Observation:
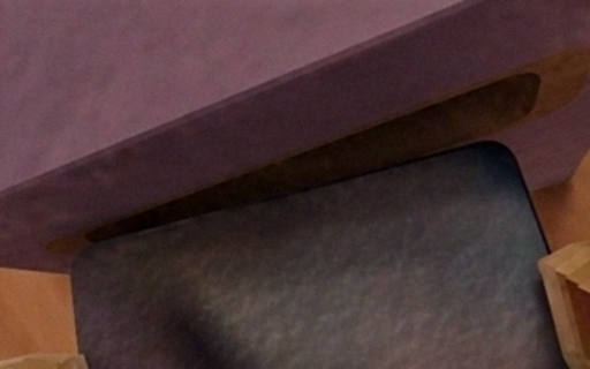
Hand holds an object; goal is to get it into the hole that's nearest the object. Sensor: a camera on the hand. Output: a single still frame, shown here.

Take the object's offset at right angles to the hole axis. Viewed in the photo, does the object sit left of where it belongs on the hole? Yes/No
Yes

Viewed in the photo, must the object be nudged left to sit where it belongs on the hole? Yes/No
No

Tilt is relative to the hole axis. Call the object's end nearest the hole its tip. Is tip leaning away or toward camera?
toward
